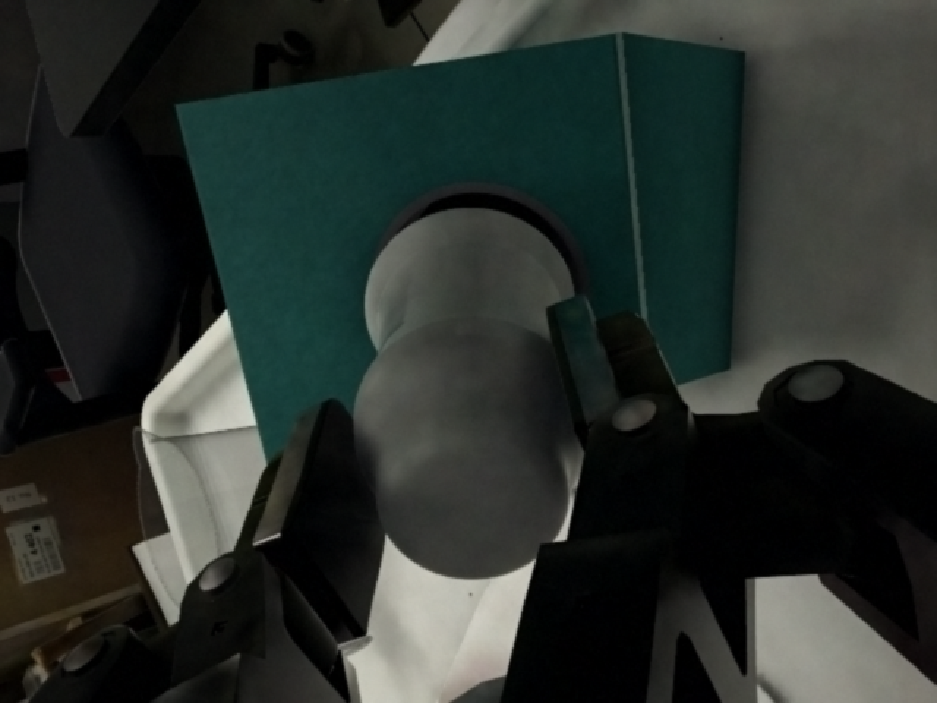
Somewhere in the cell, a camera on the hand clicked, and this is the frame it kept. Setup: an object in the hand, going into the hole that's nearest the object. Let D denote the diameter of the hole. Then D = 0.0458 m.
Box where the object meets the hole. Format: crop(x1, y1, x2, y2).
crop(260, 120, 790, 650)
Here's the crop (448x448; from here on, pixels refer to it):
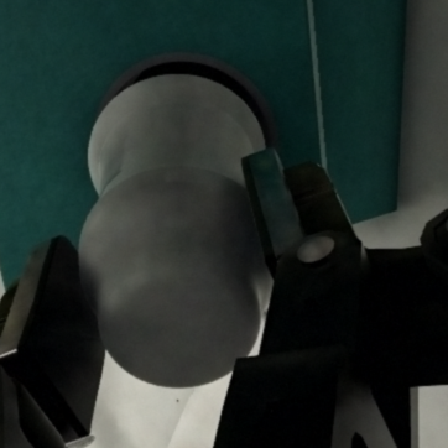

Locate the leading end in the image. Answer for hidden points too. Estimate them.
[176, 157]

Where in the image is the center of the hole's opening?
[184, 147]

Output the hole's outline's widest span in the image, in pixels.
171

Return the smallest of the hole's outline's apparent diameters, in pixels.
160

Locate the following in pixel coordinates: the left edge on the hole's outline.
[101, 142]

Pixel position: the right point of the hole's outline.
[270, 152]

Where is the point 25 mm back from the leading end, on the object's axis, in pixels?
[177, 205]

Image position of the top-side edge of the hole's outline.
[184, 61]

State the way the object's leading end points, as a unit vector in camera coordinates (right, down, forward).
[0.00, -0.47, 0.88]

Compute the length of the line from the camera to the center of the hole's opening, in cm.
19.3 cm

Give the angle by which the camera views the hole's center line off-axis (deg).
20

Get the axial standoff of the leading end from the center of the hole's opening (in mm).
10

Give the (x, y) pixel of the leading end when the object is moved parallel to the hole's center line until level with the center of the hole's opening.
[184, 145]

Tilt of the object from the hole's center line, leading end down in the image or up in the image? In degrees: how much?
7° up

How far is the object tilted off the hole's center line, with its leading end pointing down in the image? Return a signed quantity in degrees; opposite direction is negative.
-7

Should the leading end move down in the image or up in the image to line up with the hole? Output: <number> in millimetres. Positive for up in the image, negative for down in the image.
0

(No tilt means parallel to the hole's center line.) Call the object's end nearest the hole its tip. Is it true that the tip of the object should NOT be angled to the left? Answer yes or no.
yes

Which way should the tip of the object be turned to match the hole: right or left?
Right

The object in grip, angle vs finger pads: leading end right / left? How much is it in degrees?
0°

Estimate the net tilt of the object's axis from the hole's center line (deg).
14
